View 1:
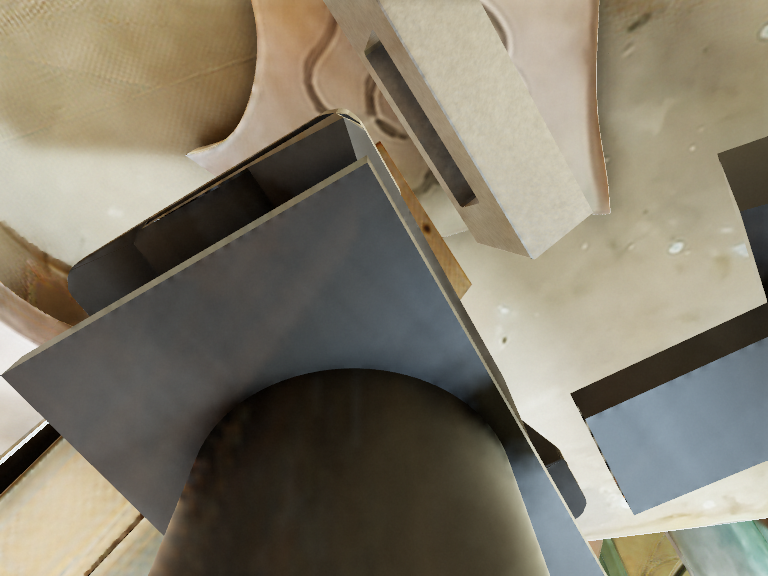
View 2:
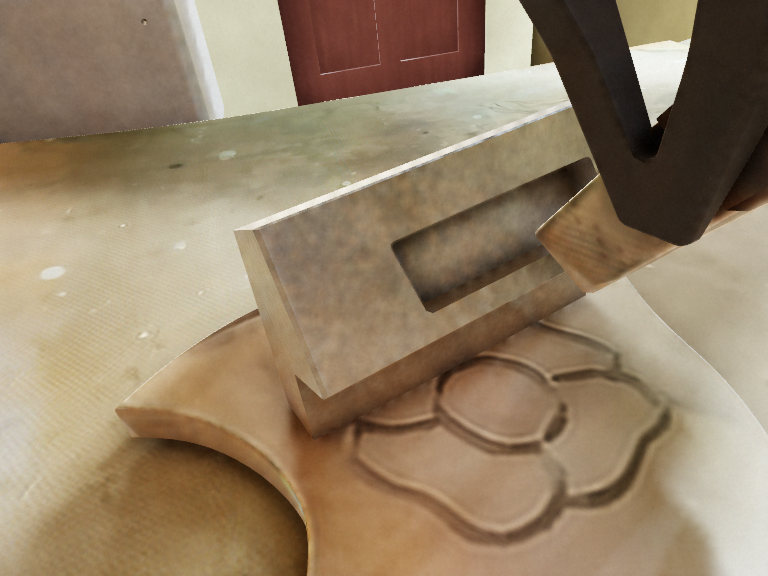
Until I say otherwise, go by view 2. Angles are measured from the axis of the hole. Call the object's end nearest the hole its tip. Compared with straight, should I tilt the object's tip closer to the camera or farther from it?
Closer to the camera.
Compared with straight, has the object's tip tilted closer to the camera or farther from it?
Farther from the camera.
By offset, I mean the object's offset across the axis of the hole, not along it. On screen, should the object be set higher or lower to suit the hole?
lower
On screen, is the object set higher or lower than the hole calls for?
higher
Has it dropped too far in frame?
No
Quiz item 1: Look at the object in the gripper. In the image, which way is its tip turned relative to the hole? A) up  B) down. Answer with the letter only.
B
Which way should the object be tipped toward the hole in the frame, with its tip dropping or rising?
rising
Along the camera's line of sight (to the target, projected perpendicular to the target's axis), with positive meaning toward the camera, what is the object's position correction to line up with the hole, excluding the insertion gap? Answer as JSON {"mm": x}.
{"mm": 28.5}
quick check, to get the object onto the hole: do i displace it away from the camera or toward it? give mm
toward the camera, 28.5 mm
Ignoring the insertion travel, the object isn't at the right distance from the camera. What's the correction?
Bring it closer to the camera.
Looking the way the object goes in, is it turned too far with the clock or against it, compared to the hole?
With it
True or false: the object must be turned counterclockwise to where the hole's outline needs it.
True
